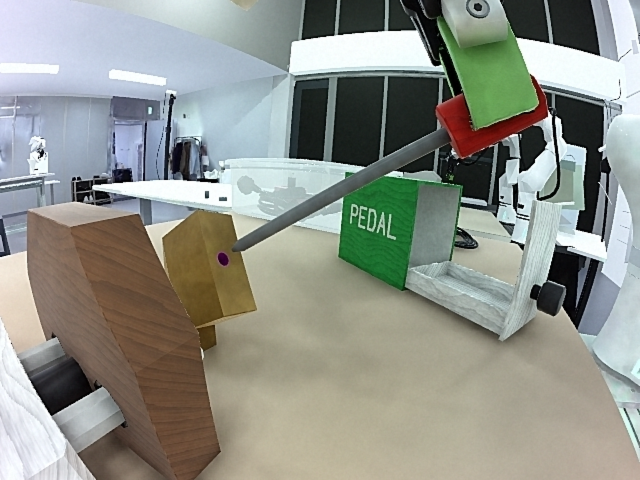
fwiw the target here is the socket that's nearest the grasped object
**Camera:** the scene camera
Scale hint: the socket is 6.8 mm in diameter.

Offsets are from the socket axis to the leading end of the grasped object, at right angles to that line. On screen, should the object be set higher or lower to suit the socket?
lower
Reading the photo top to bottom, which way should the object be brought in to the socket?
Toward the bottom
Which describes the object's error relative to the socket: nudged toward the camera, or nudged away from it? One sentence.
It's nudged away from the camera.
